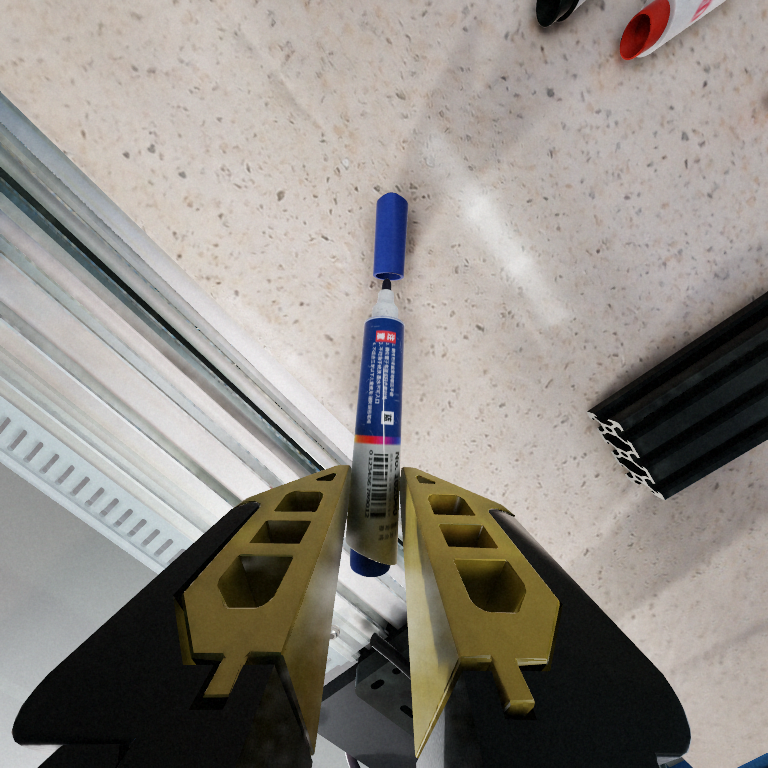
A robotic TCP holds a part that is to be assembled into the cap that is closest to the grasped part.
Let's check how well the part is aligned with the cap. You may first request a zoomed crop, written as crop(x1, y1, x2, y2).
crop(330, 240, 440, 350)
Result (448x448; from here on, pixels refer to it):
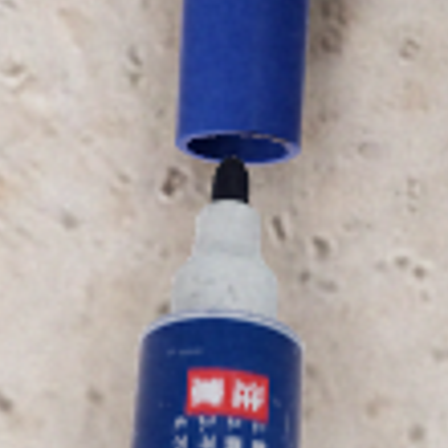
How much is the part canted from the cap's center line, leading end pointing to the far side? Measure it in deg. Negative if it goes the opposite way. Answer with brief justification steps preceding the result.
If it were straight, the part would be seen about 76° from end-on
It's seen about 54° from end-on
Its rear end leans 76 - 54 = 22° to the near side, so its leading end points to the far side
=> 22
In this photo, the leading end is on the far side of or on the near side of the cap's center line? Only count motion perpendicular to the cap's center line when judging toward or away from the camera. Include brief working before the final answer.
Leading end at (232, 159), cap at (237, 149)
Gap along the axis ≈ 2.7 mm
Pushed straight in, it lands at (233, 134)
Its miss has a component of 14.9 px to the near side
Scale that way ≈ 2.31 px/mm
Offset = 14.9 / 2.31 = 6.5 mm
=> Near side
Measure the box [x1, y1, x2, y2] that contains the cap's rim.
[186, 135, 288, 162]
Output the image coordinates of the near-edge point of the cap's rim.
(238, 135)
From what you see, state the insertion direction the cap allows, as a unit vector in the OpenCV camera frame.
[0.06, -0.98, -0.19]
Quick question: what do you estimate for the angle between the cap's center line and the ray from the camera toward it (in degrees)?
76 deg
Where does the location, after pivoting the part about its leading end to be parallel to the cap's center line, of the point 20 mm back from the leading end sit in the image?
(222, 336)
